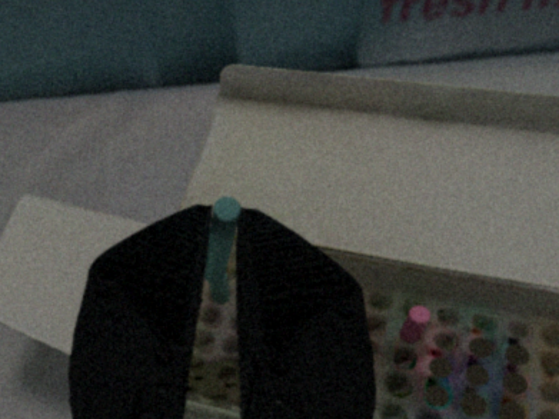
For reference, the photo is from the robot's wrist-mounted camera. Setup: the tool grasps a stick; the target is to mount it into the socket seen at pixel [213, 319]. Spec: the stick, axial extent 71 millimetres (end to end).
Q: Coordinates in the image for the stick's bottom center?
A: [214, 273]
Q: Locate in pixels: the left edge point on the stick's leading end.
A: [204, 275]
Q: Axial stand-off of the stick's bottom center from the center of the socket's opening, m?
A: 0.028 m
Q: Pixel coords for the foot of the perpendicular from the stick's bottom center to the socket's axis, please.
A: [207, 289]
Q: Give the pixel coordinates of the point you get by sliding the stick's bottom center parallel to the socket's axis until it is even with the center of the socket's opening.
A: [220, 304]
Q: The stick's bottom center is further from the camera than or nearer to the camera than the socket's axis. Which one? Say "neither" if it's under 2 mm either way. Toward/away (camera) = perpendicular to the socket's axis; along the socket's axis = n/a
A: Further
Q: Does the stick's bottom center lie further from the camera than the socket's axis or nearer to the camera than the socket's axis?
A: Further
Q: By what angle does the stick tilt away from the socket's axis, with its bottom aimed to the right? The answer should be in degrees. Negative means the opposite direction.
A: -5
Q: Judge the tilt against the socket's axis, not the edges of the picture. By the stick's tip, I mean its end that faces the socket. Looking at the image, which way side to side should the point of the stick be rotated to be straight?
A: Right
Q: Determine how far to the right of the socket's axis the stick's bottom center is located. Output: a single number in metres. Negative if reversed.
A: 0.004
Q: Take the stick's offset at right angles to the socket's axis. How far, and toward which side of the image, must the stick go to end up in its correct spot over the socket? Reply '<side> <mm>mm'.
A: left 4mm
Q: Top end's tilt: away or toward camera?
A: toward
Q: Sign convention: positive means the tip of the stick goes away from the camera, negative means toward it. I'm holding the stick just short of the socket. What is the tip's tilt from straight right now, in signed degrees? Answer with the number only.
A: 16
